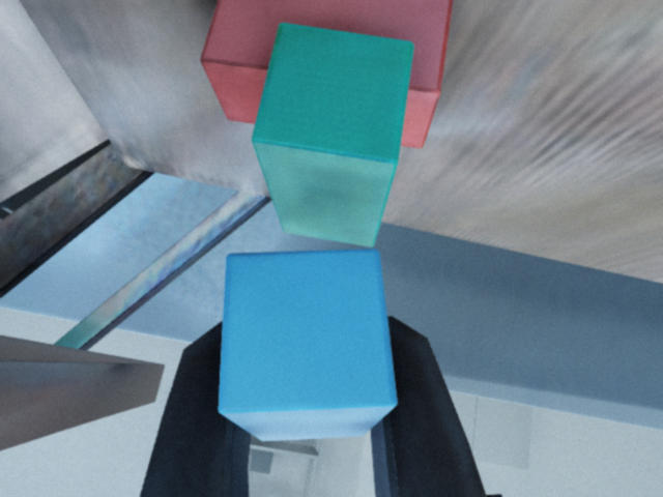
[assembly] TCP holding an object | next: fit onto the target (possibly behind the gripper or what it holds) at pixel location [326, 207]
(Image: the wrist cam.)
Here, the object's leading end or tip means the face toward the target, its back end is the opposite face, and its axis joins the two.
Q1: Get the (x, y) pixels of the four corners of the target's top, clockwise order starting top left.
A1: (247, 138), (400, 162), (374, 249), (281, 233)

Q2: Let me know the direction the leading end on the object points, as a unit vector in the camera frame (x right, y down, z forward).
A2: [-0.05, -0.89, 0.44]

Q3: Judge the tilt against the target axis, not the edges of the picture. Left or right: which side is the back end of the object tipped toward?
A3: Right

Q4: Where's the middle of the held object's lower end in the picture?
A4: (306, 304)

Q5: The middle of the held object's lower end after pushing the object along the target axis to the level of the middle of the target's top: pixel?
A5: (325, 206)

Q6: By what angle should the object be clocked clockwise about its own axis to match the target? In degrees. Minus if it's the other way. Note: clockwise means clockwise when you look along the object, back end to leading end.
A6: -1

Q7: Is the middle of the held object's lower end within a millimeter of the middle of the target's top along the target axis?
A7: No

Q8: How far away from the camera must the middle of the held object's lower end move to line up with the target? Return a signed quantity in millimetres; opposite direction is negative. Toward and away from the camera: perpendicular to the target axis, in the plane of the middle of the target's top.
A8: 0

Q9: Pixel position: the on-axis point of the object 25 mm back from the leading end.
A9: (309, 414)

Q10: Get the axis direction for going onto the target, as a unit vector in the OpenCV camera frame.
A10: [0.17, -0.95, 0.27]

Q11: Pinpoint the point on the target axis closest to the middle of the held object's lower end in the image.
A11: (307, 304)

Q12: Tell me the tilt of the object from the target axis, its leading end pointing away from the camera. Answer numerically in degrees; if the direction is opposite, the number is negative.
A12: 12

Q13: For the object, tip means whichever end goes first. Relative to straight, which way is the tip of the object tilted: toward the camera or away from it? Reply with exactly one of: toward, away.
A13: away

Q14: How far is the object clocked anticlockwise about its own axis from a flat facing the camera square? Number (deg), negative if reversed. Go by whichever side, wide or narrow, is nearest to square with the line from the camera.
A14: 1
